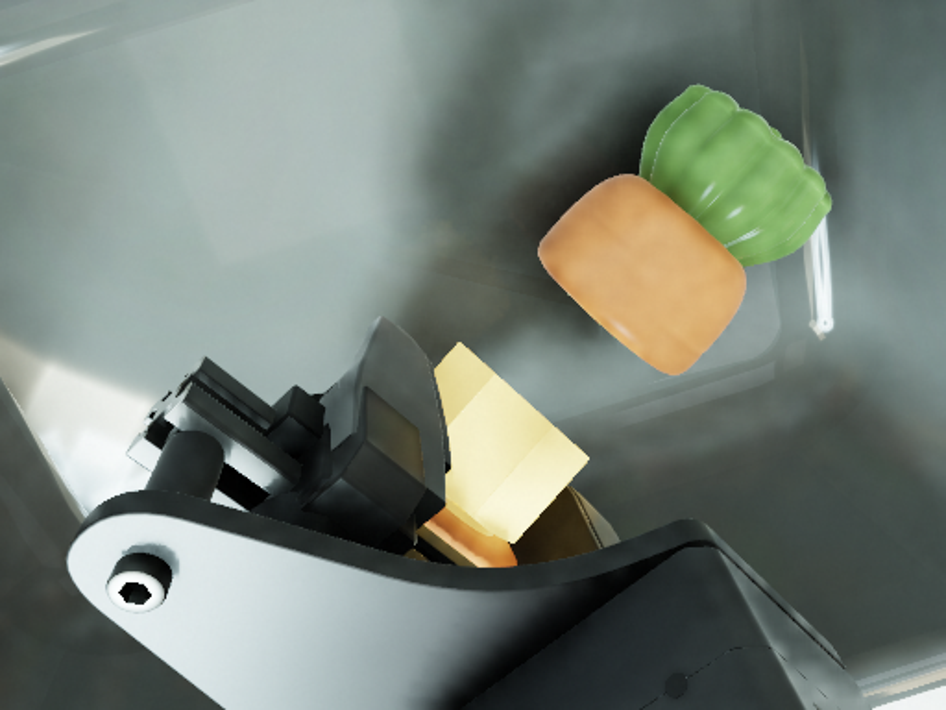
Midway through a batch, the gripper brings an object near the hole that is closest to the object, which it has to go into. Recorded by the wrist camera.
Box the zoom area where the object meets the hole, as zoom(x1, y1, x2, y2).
zoom(310, 170, 730, 590)
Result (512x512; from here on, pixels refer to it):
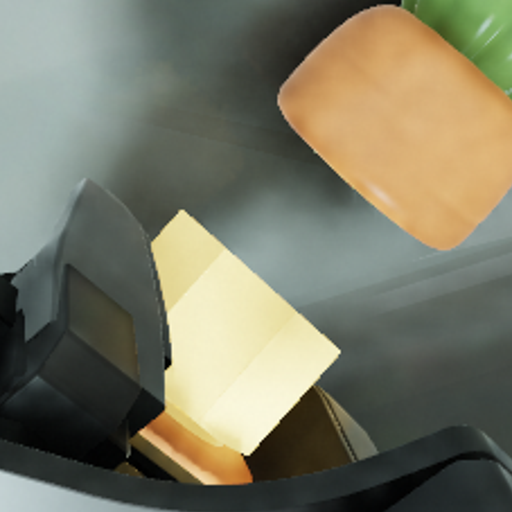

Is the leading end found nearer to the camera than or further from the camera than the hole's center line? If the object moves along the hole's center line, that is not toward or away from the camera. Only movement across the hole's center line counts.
Nearer

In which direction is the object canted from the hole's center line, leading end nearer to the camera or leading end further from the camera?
Further

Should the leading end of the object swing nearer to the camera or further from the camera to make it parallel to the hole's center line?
Nearer
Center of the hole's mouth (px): (357, 177)
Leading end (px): (261, 279)
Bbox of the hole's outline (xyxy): [283, 111, 430, 243]
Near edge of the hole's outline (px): (351, 184)
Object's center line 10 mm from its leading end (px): (213, 332)
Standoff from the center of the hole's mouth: 17.9 mm
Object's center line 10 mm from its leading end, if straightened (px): (215, 329)
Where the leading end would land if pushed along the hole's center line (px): (347, 184)
